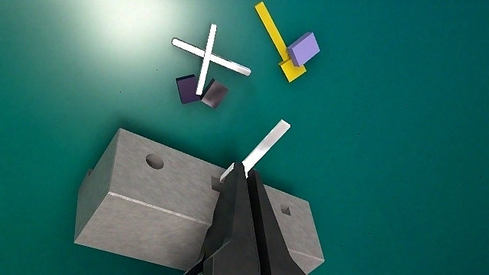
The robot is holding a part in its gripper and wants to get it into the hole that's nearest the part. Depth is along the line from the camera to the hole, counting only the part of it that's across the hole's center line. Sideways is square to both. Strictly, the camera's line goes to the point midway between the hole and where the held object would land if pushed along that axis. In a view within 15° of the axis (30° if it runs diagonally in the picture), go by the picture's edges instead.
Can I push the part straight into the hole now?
No. Twist the part 12° anticlockwise, as seen from its rear end. Then slide it straight in.
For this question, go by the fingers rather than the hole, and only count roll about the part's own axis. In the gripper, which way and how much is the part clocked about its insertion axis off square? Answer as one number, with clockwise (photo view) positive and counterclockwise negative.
13°
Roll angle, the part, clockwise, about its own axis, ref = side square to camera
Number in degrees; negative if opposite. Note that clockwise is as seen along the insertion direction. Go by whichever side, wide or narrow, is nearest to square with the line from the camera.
-22
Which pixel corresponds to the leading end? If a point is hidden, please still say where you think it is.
[229, 184]
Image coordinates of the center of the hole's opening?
[225, 187]
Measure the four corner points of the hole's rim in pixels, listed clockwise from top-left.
[210, 175], [238, 185], [239, 199], [211, 189]
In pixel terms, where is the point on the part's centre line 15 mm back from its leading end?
[258, 154]
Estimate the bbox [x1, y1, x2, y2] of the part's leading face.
[219, 176, 239, 192]
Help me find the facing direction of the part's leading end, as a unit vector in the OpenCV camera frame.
[-0.57, 0.64, 0.51]
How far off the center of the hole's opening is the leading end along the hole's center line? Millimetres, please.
2 mm
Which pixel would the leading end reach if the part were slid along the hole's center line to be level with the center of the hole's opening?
[226, 187]
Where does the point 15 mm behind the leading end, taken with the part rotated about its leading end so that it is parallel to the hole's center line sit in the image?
[257, 153]
